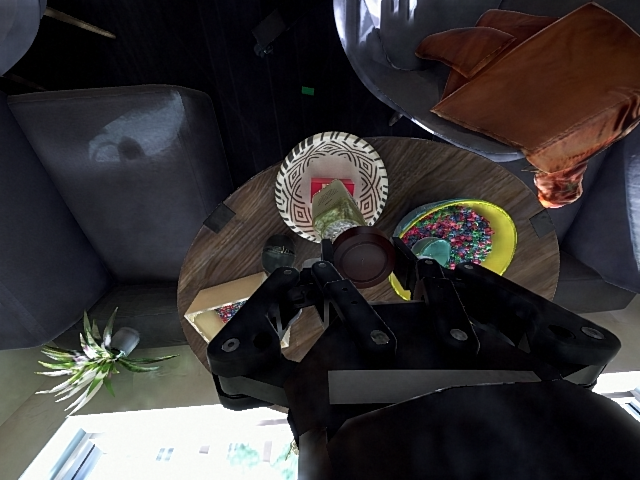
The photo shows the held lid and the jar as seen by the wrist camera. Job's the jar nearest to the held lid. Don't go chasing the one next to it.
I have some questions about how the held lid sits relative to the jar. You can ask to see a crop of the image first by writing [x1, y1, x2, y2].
[290, 180, 410, 300]
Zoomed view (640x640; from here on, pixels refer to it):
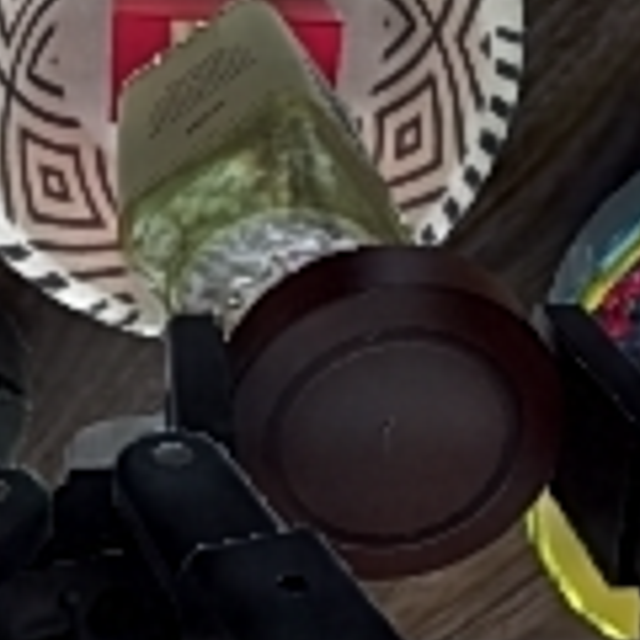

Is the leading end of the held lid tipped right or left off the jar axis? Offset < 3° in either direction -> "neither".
neither

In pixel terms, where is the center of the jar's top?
(287, 318)

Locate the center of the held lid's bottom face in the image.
(375, 393)

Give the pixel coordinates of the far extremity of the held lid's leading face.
(411, 520)

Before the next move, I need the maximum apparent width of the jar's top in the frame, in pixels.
240

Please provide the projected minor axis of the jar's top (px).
207

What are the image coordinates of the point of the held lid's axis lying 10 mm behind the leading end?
(389, 434)

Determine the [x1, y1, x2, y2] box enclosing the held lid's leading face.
[213, 242, 539, 526]

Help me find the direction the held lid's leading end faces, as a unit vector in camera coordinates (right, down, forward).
[-0.03, -0.47, 0.88]

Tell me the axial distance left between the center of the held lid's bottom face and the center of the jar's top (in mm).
31.3

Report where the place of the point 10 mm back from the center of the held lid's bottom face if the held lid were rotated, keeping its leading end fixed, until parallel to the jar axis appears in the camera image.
(389, 434)

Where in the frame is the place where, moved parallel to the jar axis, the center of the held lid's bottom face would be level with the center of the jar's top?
(338, 289)
